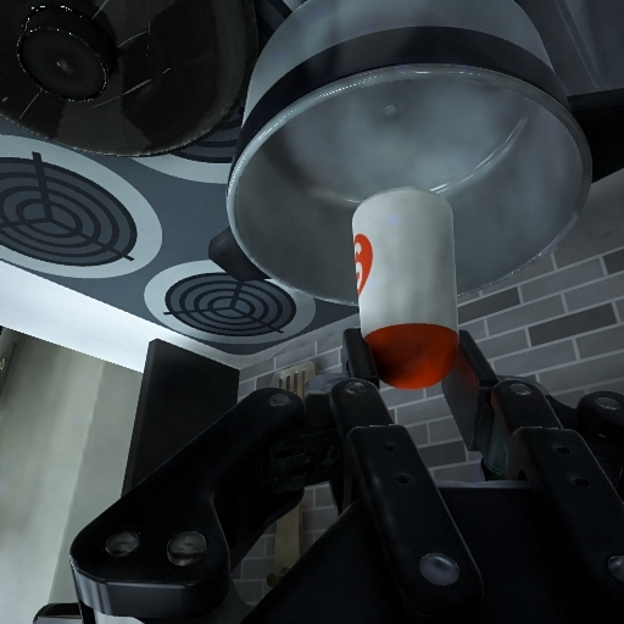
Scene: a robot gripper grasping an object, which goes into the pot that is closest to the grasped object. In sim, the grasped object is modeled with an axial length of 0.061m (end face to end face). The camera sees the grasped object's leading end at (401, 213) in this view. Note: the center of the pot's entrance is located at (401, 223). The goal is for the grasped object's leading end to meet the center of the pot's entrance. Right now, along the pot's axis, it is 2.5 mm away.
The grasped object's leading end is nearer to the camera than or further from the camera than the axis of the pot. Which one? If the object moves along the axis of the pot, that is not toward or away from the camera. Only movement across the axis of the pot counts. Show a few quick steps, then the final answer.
Leading end at (401, 213), pot at (401, 223)
Gap along the axis ≈ 2.5 mm
Pushed straight in, it lands at (400, 207)
Its miss has a component of 15.9 px nearer to the camera
Scale that way ≈ 1.81 px/mm
Offset = 15.9 / 1.81 = 8.8 mm
So: Nearer
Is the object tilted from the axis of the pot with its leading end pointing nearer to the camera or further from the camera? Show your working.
If it were straight, the object would be seen about 51° from end-on
It's seen about 56° from end-on
Its back end leans 56 - 51 = 5° further from the camera, so its leading end points nearer to the camera
So: Nearer
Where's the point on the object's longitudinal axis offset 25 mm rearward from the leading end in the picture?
(405, 278)
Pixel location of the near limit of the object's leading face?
(398, 184)
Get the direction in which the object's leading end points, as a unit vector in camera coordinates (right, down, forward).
[0.01, -0.91, 0.40]
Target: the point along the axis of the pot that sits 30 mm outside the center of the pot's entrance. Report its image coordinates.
(408, 295)
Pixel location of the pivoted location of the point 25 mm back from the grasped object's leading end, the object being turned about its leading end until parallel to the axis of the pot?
(406, 275)
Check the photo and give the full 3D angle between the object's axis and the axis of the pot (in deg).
5
